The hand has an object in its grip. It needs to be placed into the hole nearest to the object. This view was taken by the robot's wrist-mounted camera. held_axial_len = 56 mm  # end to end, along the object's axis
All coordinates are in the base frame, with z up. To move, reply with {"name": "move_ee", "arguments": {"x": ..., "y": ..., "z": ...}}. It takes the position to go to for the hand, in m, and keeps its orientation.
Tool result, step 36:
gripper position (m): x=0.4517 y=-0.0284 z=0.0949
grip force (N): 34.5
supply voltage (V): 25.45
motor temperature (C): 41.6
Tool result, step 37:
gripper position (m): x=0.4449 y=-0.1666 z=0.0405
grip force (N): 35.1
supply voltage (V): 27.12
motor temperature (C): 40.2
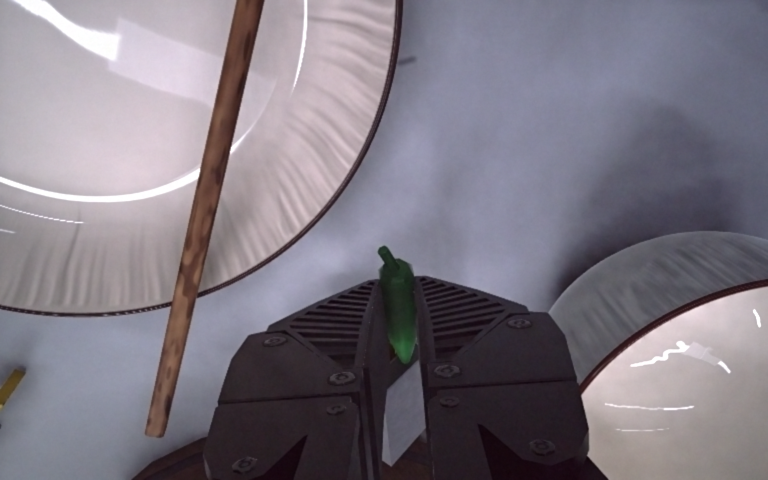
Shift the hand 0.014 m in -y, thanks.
{"name": "move_ee", "arguments": {"x": 0.4449, "y": -0.1806, "z": 0.0405}}
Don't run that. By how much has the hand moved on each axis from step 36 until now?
x=-0.0068 y=-0.1382 z=-0.0544
